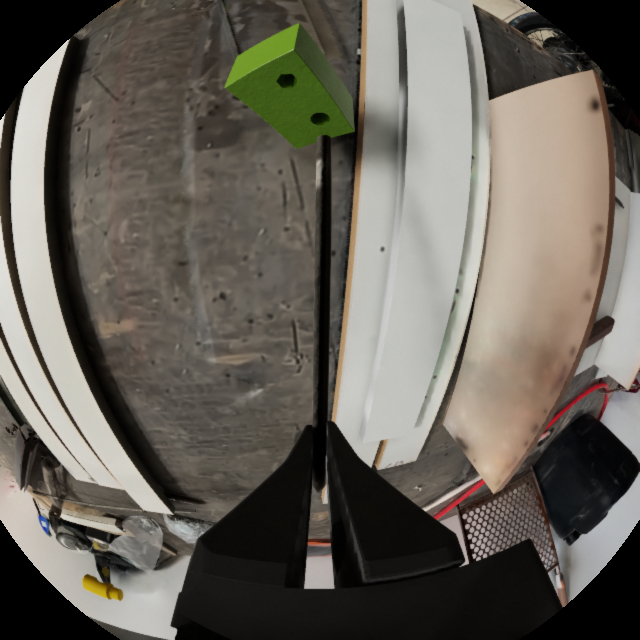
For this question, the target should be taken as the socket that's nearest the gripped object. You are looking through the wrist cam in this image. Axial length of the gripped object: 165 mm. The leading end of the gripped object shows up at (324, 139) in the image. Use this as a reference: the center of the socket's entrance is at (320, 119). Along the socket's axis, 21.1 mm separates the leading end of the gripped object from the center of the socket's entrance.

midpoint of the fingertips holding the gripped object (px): (319, 433)
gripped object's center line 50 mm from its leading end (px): (322, 234)
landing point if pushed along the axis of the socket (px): (324, 111)
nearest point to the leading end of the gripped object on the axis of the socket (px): (319, 146)

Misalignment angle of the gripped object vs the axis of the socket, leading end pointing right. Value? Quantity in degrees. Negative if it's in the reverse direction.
0

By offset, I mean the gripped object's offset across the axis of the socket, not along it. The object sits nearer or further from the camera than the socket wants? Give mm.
Nearer, 6.3 mm.

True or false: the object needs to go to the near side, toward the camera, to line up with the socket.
False

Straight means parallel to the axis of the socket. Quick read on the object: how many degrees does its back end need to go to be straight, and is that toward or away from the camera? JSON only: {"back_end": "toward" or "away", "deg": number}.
{"back_end": "toward", "deg": 2}

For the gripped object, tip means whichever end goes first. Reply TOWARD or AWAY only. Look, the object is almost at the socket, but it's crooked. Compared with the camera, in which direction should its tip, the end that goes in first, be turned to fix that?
AWAY
